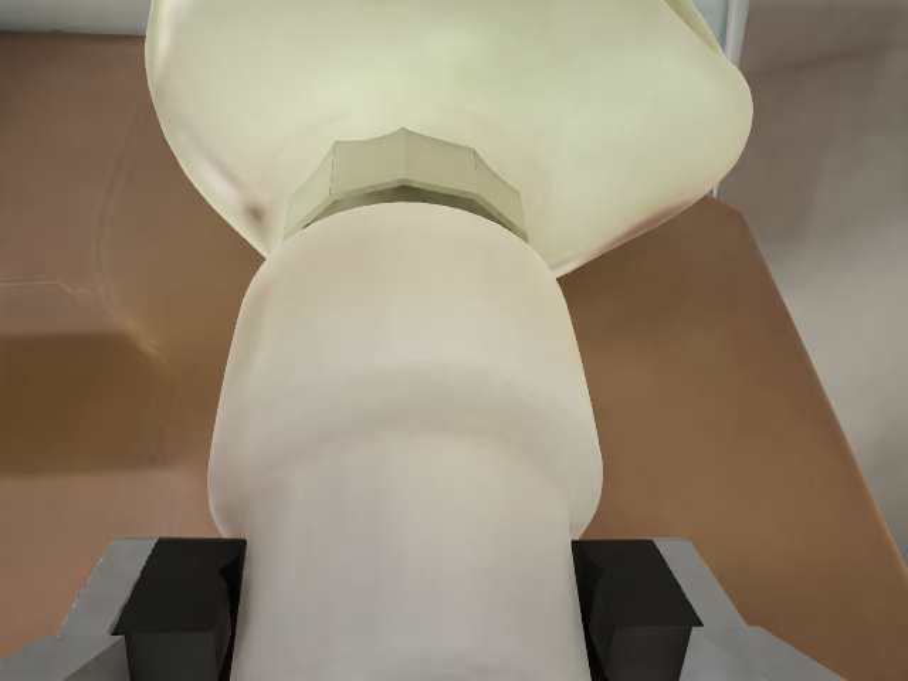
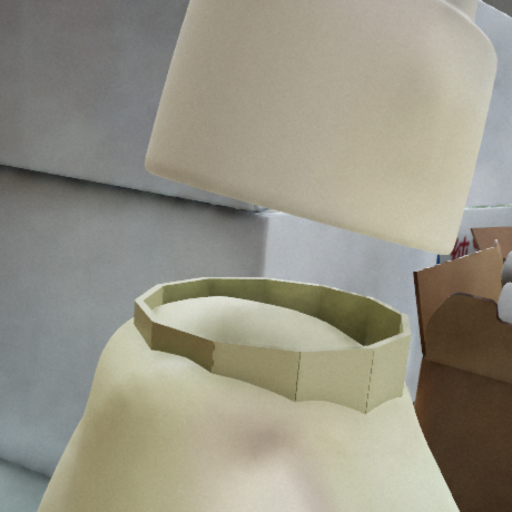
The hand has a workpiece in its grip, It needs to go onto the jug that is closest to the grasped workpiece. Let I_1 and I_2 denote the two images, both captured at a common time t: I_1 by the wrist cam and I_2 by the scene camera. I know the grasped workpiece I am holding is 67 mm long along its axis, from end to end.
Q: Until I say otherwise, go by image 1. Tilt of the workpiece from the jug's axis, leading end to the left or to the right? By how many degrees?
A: 1 degree left
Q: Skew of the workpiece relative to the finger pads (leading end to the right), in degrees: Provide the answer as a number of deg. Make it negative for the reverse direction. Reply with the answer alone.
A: 0
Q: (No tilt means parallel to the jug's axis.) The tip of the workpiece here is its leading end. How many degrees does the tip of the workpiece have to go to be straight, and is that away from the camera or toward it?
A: 11°, toward the camera
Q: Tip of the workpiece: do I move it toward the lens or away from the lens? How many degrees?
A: Toward the lens, 11°
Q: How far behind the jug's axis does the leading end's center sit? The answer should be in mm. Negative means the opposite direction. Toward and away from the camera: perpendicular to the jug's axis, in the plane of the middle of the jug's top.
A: -3.4
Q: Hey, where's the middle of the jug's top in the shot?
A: [407, 283]
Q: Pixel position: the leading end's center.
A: [406, 341]
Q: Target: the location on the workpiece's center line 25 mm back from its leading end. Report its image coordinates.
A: [408, 448]
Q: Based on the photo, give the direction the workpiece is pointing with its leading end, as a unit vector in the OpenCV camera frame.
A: [-0.06, -0.64, 0.76]
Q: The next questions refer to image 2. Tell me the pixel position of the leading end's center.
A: [301, 215]
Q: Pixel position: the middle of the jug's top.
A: [278, 308]
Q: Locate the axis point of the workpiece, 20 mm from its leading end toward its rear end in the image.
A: [329, 109]
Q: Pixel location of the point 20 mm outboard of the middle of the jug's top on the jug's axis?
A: [288, 202]
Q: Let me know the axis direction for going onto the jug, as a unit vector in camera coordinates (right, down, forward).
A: [-0.13, 0.96, 0.25]
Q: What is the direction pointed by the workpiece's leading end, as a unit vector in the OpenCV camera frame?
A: [-0.27, 0.96, 0.12]
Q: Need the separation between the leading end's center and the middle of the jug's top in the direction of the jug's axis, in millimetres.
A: 17.6
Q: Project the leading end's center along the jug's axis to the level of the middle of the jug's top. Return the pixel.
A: [292, 306]
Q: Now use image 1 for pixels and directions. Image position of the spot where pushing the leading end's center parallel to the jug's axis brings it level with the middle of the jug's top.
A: [406, 271]
